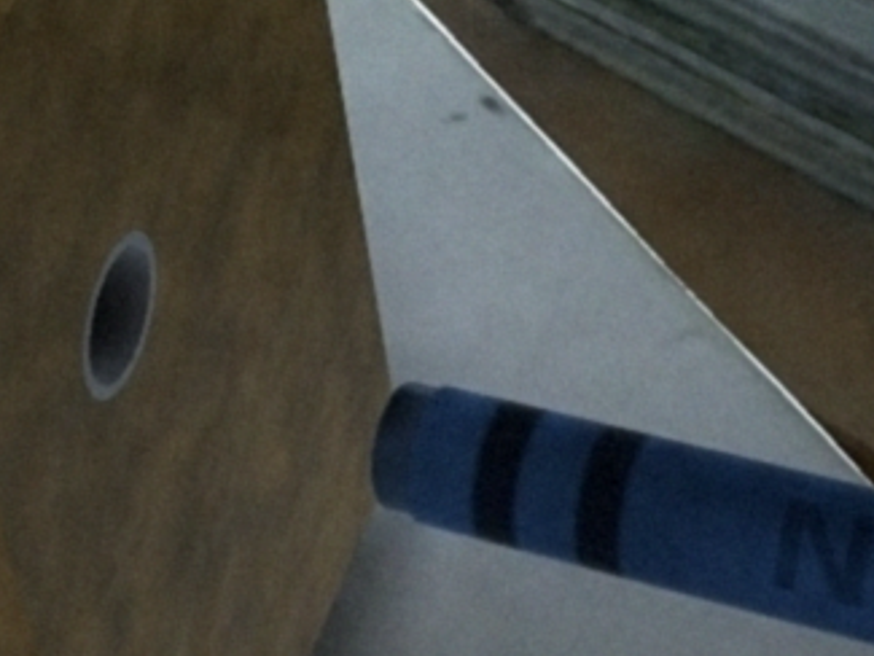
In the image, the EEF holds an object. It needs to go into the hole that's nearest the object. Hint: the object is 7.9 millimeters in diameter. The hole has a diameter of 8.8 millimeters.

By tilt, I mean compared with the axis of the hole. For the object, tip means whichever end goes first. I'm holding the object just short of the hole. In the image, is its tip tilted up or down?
Down
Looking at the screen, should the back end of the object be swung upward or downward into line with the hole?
downward
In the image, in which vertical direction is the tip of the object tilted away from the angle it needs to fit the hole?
Down
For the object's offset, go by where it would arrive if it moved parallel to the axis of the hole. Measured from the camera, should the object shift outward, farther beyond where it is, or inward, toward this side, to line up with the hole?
Outward
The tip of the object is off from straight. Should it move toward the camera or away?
toward
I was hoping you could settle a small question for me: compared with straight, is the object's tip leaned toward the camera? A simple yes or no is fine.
No
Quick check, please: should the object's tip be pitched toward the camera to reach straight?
Yes
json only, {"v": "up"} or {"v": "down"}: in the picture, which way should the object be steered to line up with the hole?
{"v": "up"}
